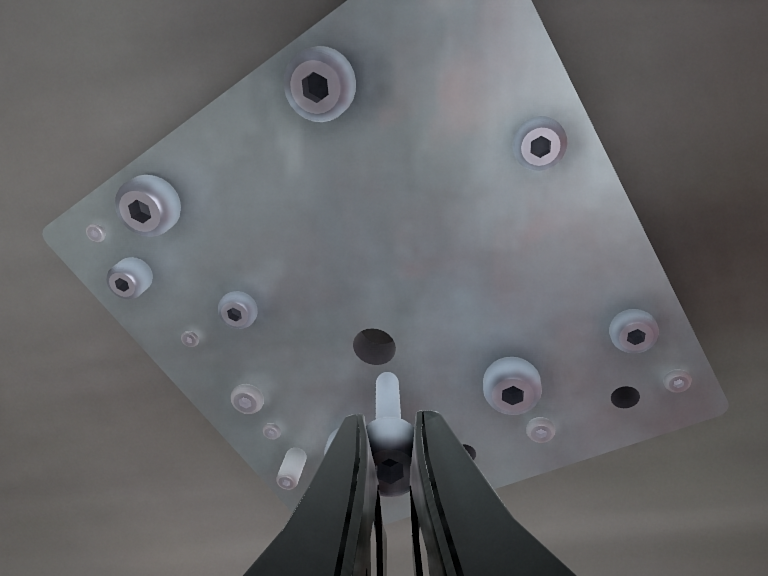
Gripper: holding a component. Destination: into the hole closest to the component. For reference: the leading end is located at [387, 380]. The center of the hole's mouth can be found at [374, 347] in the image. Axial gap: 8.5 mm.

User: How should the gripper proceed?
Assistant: Tilt the component's back end 7° left and 11° away from the camera, pivoting on its leading end. Move the component 4.7 mm left and 1.9 mm towards the camera. Then push it straight in.
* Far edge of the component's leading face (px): [384, 390]
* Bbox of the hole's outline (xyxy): [353, 328, 395, 365]
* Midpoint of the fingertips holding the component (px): [389, 444]
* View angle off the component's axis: 28°
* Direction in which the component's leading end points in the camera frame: [-0.01, -0.32, 0.95]
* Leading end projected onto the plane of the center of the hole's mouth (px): [392, 358]
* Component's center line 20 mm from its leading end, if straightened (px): [372, 445]
